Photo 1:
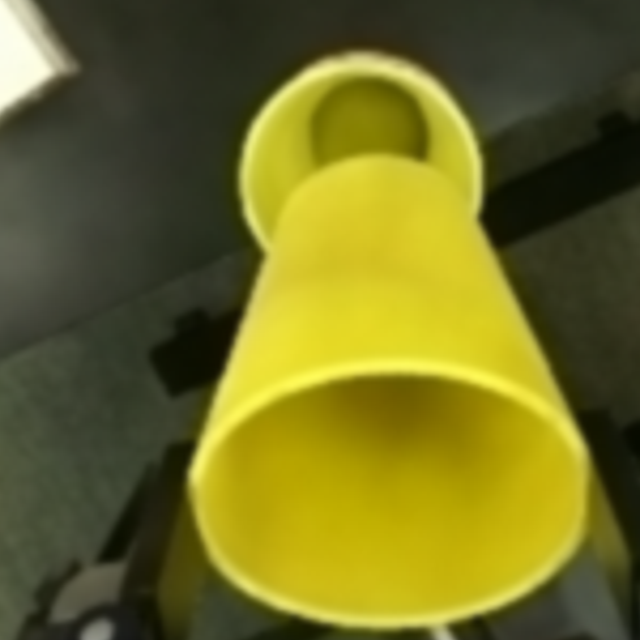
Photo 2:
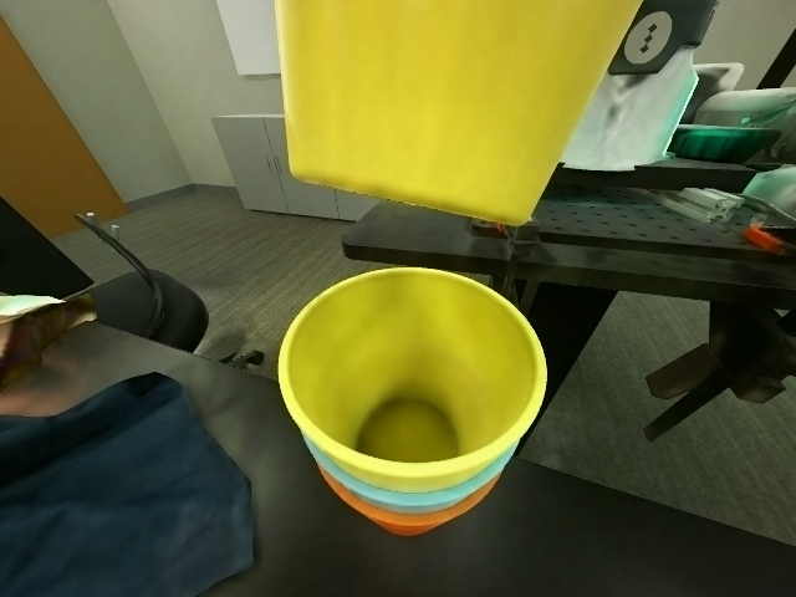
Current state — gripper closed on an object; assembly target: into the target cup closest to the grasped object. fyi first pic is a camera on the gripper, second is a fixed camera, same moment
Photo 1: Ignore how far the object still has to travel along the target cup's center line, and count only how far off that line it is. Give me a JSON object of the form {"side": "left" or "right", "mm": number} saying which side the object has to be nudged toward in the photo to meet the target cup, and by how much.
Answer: {"side": "left", "mm": 6.1}
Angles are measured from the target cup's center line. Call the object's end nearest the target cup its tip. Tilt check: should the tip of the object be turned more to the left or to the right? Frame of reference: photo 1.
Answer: right
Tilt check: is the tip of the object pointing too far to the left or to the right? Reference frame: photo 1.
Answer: left
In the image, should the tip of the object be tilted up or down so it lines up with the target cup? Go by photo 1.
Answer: down
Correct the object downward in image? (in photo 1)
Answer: No
